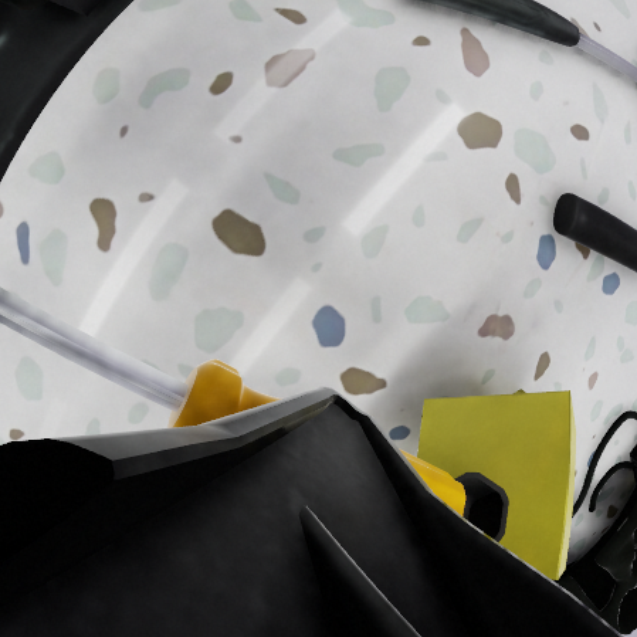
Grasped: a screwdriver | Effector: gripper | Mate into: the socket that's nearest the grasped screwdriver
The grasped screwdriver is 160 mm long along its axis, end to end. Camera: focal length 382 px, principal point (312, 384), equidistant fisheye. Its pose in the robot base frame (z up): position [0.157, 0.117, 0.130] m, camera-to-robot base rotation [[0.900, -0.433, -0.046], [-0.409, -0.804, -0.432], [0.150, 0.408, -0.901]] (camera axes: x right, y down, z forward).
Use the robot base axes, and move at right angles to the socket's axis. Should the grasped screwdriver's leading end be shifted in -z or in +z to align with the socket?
+z
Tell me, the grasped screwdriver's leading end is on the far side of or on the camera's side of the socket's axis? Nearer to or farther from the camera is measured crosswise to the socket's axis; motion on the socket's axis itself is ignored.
far side
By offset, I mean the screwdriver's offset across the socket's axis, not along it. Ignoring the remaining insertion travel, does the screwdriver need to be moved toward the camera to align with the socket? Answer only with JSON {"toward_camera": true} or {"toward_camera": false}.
{"toward_camera": true}
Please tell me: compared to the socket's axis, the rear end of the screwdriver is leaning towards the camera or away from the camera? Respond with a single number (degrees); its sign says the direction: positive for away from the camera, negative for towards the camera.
18
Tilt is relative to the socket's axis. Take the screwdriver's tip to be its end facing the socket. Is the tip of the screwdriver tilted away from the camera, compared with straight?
No
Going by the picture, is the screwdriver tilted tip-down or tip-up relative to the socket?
tip-down
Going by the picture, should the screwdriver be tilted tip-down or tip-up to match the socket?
tip-up
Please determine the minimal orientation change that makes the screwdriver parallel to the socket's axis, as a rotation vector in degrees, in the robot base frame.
[14, 9, -6]
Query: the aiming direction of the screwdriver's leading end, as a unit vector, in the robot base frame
[0.51, -0.85, -0.09]
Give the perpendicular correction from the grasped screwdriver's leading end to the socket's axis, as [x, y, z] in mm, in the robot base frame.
[1.4, -0.1, 1.5]
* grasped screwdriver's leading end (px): (440, 507)
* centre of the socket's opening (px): (467, 514)
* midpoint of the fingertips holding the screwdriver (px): (265, 420)
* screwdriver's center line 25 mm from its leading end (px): (371, 480)
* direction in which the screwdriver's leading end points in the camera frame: [0.80, 0.43, 0.43]
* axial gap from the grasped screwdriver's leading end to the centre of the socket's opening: 17.7 mm
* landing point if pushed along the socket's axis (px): (461, 513)
